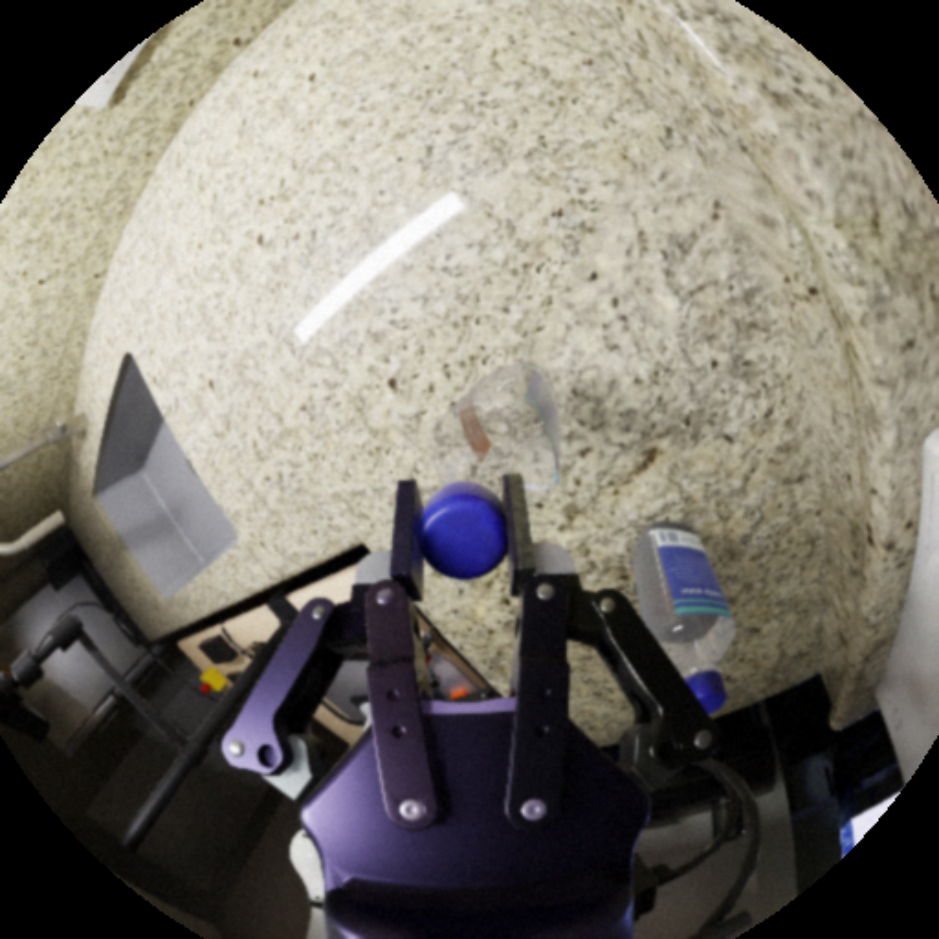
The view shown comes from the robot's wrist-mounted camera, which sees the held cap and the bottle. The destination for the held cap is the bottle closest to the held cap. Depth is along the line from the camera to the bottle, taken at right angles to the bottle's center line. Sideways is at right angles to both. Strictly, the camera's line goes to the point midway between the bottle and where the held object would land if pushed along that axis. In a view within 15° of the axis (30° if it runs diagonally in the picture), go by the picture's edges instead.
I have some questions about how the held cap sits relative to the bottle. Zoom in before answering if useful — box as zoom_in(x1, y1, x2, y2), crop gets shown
zoom_in(400, 430, 590, 620)
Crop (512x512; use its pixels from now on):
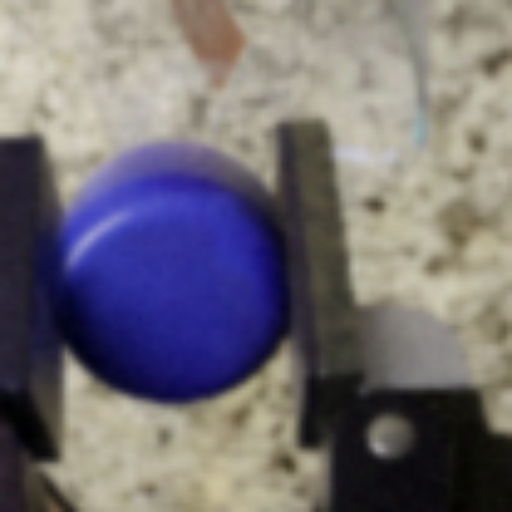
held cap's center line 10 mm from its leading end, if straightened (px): (155, 289)
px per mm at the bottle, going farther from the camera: 5.4
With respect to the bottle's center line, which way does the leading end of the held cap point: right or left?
left
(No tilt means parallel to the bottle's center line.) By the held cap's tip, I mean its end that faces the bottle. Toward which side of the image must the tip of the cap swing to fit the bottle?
Right
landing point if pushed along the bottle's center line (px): (214, 160)
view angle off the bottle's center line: 31°
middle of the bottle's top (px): (213, 163)
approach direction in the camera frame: [0.23, -0.41, 0.88]
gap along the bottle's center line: 25.9 mm
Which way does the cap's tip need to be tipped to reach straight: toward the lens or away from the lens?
Toward the lens, by 16°.
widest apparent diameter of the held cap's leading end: 225 px
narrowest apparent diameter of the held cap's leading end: 208 px
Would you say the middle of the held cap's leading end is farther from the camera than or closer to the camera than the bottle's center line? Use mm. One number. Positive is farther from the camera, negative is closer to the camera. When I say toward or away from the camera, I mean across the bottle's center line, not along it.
-0.4
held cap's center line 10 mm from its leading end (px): (173, 276)
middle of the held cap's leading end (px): (174, 248)
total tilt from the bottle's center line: 18°
